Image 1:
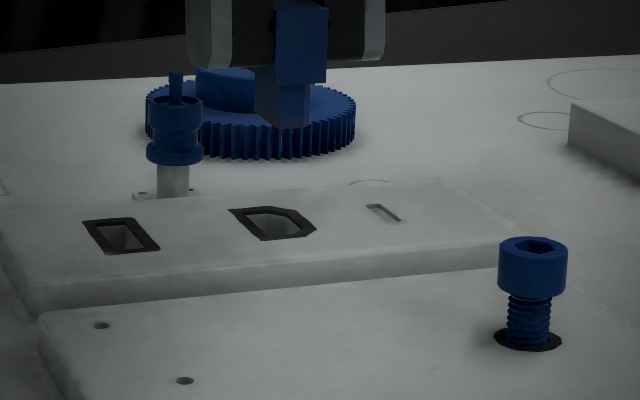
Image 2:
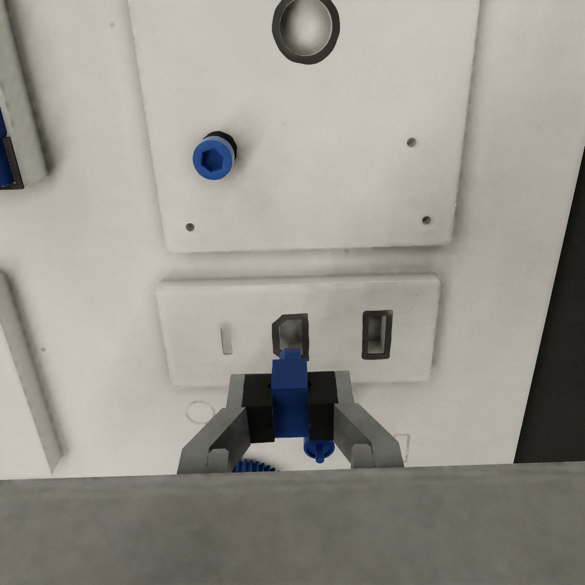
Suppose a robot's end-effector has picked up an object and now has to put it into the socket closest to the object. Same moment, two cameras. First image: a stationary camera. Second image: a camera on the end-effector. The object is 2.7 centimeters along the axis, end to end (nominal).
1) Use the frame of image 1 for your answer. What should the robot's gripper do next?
Move the object 0.1 cm left and 0.3 cm away from the camera. Then push it straight in.
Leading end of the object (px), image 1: [282, 119]
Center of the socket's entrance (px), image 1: [274, 222]
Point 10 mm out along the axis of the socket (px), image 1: [276, 180]
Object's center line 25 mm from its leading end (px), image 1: [285, 9]
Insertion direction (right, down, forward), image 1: [-0.04, 0.95, 0.30]
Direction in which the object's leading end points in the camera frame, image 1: [-0.03, 0.96, 0.29]
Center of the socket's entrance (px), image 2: [290, 338]
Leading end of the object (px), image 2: [290, 366]
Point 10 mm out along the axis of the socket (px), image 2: [290, 351]
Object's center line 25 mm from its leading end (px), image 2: [290, 410]
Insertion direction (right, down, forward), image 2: [0.00, -0.45, 0.89]
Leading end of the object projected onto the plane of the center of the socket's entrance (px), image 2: [290, 331]
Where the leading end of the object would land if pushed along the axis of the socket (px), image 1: [279, 226]
